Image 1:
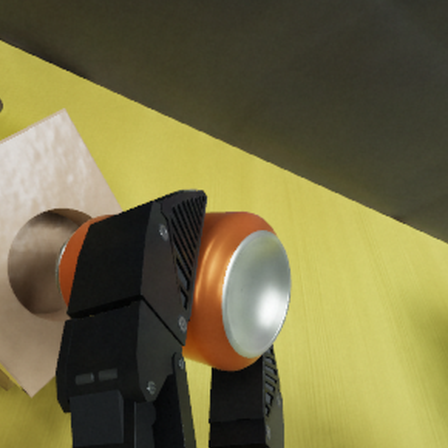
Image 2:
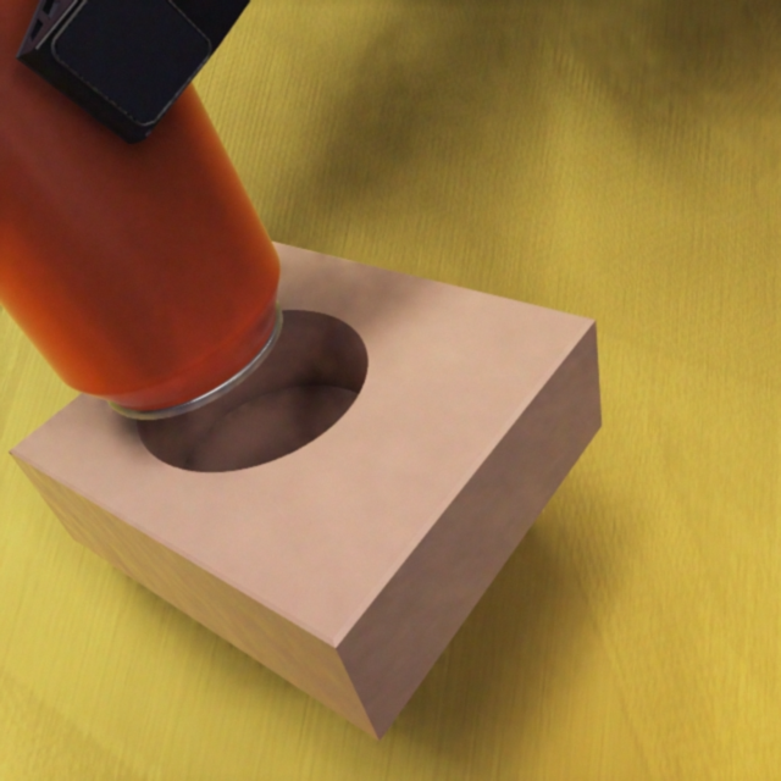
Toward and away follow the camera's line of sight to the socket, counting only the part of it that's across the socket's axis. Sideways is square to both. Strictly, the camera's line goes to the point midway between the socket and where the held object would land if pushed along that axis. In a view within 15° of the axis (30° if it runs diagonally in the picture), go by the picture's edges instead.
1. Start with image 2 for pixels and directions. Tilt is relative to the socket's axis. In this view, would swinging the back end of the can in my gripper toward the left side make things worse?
Yes
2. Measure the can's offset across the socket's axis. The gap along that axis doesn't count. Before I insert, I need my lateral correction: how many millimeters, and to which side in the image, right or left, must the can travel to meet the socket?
11 mm, right
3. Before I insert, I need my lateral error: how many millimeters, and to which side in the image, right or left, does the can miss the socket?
11 mm, left
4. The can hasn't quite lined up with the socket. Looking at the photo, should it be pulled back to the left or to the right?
It should be pulled back to the right.
